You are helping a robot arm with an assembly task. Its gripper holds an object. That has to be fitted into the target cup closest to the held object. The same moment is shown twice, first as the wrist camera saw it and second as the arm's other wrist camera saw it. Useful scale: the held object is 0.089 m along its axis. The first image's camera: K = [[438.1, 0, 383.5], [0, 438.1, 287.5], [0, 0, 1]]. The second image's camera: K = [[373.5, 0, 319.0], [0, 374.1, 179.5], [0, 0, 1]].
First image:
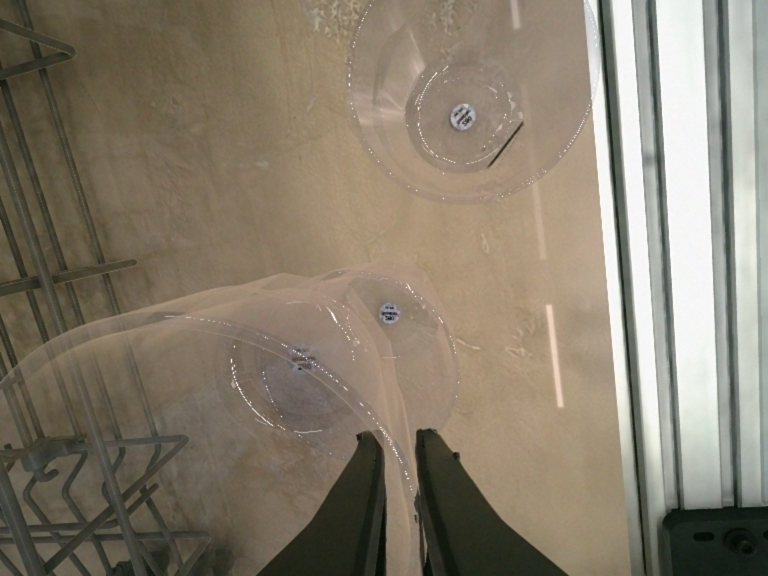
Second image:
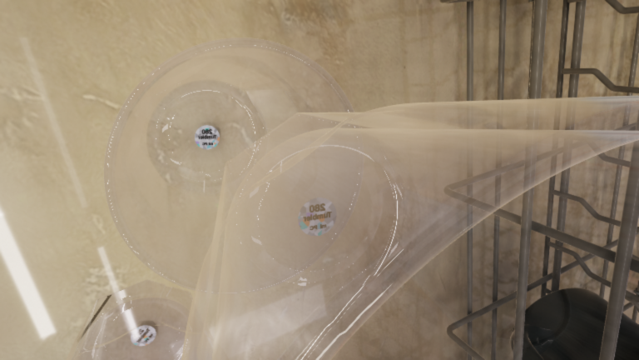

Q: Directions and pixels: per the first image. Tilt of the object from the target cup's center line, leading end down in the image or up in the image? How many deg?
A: Down, 1 degree
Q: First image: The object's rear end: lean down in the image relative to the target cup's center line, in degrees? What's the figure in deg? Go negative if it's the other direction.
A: -1
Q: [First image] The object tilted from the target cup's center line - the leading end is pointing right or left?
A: Left
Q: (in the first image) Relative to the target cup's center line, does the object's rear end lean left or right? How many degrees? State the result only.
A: Right, 7 degrees
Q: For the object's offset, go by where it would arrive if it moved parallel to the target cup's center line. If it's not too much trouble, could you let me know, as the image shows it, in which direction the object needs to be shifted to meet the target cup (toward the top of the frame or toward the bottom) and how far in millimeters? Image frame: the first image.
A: Toward the bottom of the frame, 10.6 mm
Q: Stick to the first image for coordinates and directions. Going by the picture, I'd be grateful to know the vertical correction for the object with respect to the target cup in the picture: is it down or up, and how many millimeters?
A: Down, 10.6 mm
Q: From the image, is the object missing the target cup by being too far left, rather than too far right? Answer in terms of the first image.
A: Yes
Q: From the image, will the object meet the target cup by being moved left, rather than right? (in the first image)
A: No
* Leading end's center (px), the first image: (305,355)
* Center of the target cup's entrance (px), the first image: (355,372)
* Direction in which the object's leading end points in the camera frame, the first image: [0.05, -0.21, 0.98]
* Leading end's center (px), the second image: (314,213)
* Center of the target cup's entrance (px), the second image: (254,176)
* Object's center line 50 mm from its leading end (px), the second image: (394,301)
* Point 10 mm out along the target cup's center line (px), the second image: (263,184)
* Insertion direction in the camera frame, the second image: [-0.43, -0.24, 0.87]
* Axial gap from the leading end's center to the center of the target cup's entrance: 11.4 mm
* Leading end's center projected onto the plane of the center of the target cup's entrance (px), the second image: (300,202)
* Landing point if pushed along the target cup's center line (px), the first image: (315,345)
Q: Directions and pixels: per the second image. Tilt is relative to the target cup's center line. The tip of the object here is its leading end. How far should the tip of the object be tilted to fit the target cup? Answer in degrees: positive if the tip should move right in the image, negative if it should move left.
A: -7°
